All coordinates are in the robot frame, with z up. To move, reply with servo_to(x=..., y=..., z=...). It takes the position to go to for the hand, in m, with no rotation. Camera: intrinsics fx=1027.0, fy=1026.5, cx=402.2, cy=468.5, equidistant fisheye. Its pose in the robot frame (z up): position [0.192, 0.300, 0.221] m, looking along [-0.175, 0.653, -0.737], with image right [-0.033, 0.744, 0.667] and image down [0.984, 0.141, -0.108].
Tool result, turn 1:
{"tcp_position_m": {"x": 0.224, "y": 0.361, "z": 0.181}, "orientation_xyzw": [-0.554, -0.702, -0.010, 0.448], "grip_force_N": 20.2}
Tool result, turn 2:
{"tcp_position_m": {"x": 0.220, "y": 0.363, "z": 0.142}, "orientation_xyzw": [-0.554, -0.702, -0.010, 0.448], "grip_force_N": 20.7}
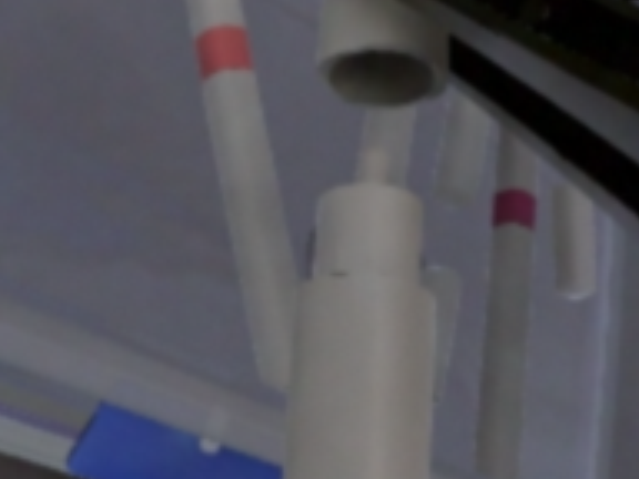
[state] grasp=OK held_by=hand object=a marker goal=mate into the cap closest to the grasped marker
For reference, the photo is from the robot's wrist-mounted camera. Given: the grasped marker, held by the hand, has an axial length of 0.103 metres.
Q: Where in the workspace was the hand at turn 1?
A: {"x": 0.224, "y": 0.361, "z": 0.181}
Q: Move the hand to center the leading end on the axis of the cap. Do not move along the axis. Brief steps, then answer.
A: Now at {"x": 0.220, "y": 0.363, "z": 0.142}
Move by {"x": 0.000, "y": 0.000, "z": 0.001}
x: 0.220 + 0.000 = 0.220
y: 0.363 + 0.000 = 0.363
z: 0.142 + 0.001 = 0.143
Answer: servo_to(x=0.220, y=0.363, z=0.143)
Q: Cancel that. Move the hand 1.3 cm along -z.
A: servo_to(x=0.220, y=0.363, z=0.129)
